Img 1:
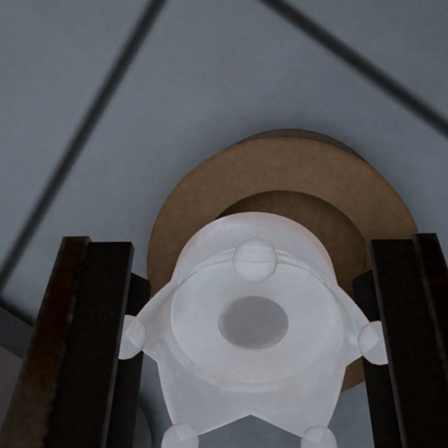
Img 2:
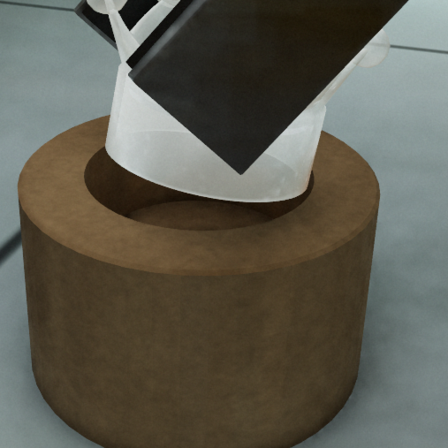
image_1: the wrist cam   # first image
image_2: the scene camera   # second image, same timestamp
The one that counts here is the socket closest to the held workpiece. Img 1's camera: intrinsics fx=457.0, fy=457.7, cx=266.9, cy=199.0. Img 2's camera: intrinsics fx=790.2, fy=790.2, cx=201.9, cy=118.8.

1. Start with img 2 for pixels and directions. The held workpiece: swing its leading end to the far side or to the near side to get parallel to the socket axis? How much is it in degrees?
Far side, 8°
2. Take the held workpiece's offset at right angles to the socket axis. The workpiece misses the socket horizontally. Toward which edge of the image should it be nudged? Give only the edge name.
left
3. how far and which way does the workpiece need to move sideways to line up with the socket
1.4 mm left
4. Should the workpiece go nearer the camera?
No
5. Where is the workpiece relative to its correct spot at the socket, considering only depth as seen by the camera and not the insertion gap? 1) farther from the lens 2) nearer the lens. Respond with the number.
2
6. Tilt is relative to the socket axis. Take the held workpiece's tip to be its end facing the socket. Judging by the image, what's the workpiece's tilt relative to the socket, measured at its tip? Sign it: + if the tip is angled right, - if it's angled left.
-10°
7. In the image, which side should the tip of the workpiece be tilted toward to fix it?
Right
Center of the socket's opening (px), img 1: (282, 278)
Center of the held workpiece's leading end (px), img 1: (254, 283)
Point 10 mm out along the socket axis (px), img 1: (280, 294)
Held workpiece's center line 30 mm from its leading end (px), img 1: (251, 377)
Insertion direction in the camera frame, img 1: [0.08, -0.20, 0.98]
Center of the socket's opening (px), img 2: (199, 170)
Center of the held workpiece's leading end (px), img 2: (206, 162)
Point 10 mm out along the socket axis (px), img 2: (200, 124)
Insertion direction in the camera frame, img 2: [-0.02, 0.92, 0.39]
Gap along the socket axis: 5.0 mm
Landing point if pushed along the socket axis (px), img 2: (206, 186)
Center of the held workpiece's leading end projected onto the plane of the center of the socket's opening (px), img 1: (256, 276)
